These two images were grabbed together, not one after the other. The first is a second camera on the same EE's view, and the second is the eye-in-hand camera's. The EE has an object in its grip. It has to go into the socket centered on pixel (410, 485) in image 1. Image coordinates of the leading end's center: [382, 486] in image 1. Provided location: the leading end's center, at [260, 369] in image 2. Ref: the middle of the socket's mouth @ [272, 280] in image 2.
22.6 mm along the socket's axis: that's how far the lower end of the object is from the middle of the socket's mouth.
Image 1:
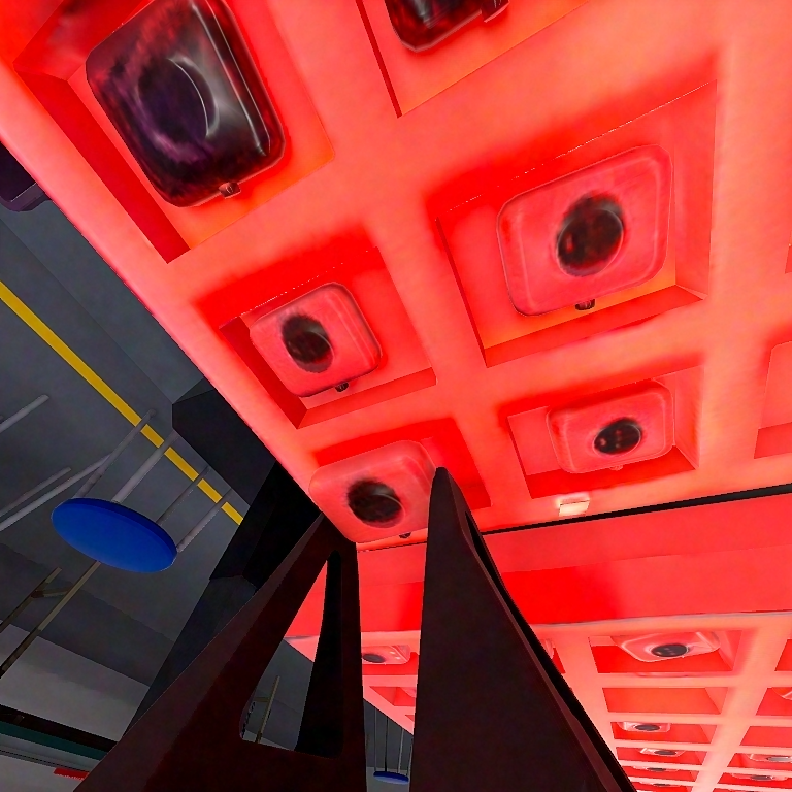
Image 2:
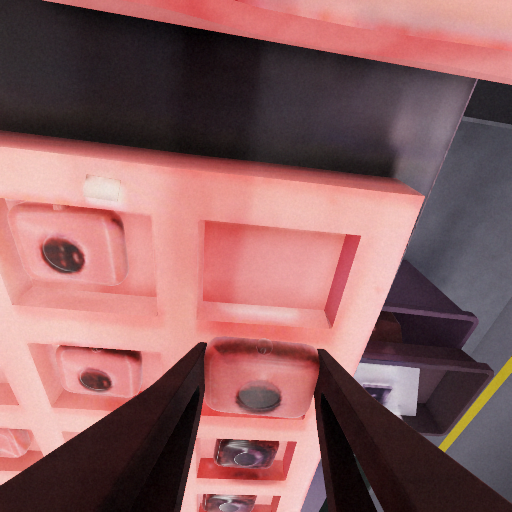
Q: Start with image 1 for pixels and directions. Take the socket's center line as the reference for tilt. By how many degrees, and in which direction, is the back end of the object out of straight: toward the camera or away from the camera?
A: 3°, toward the camera

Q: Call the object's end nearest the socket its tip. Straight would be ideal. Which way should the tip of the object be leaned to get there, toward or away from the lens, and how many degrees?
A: Toward the lens, 3°

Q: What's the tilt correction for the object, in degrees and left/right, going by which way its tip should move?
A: 2° right

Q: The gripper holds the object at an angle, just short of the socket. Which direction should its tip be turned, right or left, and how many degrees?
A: Right, 2 degrees

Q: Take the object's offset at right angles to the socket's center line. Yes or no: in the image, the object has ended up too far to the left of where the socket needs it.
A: Yes

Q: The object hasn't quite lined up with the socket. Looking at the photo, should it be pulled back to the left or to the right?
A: It should be pulled back to the right.

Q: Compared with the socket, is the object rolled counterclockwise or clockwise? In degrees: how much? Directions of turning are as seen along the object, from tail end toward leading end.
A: 1 degree counterclockwise

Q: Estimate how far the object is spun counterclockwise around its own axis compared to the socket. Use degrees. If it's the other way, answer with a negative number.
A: 1

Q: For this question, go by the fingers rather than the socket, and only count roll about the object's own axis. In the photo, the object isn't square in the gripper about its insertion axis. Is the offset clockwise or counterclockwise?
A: Clockwise

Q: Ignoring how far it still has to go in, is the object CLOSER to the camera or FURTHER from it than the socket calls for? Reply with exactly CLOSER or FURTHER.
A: CLOSER

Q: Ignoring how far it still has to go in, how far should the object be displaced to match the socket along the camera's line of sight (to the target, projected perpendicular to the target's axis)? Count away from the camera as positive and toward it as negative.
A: +24.5 mm
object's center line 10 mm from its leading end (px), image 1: [379, 510]
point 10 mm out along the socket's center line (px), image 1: [408, 504]
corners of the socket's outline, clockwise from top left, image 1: [324, 465], [459, 428], [493, 506], [373, 528]
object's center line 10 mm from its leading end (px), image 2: [259, 393]
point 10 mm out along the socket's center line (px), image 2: [274, 295]
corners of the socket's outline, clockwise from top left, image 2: [197, 218], [361, 234], [331, 329], [196, 320]
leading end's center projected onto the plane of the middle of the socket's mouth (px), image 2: [258, 328]
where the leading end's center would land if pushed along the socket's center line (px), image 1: [390, 442]
